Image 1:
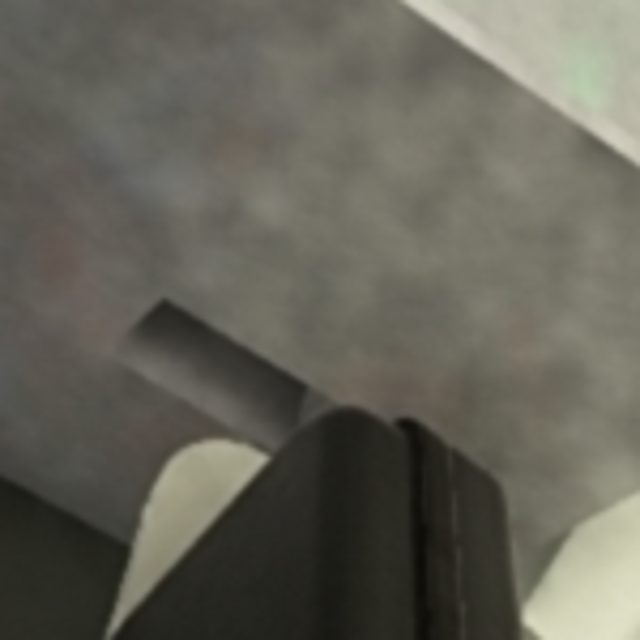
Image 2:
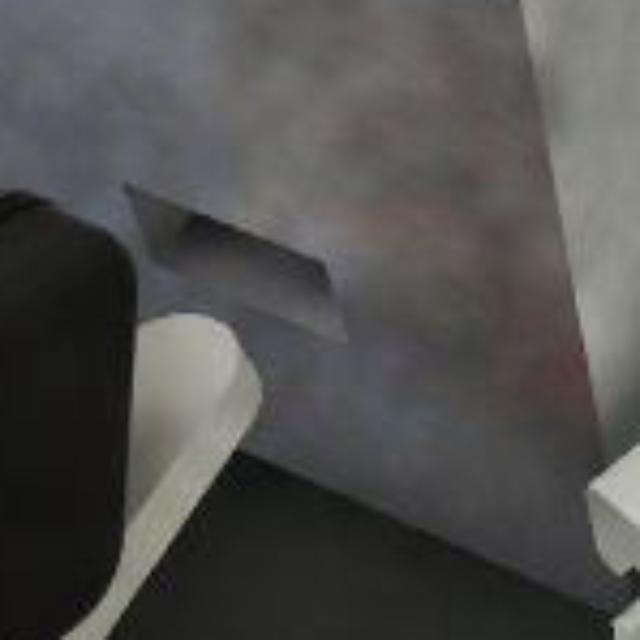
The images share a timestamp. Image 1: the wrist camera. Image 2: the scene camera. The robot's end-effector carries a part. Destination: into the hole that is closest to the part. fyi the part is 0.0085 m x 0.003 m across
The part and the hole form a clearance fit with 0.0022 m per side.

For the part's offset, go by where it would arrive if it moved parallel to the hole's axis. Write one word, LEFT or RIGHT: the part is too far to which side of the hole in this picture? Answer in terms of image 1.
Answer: RIGHT
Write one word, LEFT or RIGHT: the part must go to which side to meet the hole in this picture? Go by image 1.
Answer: LEFT
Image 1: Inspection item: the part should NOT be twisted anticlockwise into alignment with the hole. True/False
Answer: True
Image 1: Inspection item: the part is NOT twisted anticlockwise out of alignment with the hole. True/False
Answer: False
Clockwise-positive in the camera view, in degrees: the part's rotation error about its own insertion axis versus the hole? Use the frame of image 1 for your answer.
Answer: -14.7°
